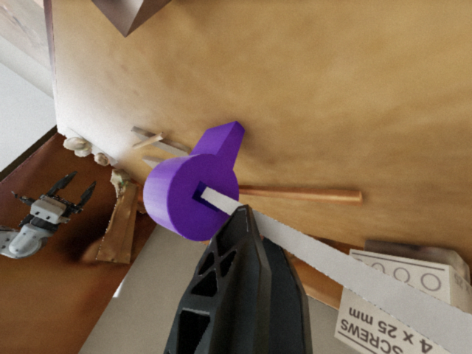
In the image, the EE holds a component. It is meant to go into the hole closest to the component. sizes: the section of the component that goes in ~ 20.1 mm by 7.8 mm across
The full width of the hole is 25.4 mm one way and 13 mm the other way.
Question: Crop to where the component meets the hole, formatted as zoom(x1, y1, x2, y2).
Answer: zoom(160, 120, 320, 280)
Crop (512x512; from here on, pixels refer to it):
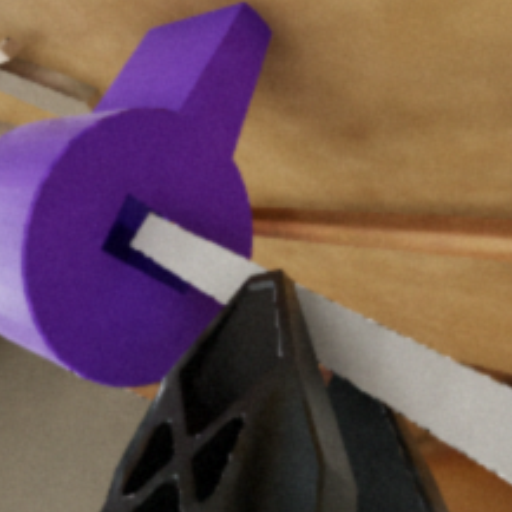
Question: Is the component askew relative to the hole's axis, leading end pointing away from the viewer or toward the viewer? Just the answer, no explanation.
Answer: Away
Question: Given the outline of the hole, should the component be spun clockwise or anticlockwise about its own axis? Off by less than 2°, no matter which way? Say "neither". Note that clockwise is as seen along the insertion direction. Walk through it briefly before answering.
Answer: Across its leading end, its midline runs from [163, 265] to [182, 233]
Matched to the hole, that would run from [163, 265] to [182, 233]
So it's rolled about 0°
=> neither
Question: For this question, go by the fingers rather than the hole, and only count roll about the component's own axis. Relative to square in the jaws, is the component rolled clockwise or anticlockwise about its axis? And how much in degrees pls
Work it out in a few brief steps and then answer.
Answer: Across its leading end, its midline runs from [163, 265] to [182, 233]
Square in the fingers, that would run from [162, 264] to [184, 234]
So it's rolled about 7° anticlockwise
=> Anticlockwise, 7°
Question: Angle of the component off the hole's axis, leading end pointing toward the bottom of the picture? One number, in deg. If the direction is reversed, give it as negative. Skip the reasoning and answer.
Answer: -11
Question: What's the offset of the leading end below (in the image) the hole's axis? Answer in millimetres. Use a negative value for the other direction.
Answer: 0.0
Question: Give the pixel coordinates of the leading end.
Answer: [173, 249]
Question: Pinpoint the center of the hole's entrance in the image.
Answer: [157, 246]
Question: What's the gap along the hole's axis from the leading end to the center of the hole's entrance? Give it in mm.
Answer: 5.1 mm
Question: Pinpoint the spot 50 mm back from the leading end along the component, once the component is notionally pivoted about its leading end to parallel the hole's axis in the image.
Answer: [376, 283]
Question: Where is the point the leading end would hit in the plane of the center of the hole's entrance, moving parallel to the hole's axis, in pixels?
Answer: [159, 246]
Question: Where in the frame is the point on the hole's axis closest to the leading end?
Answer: [172, 248]
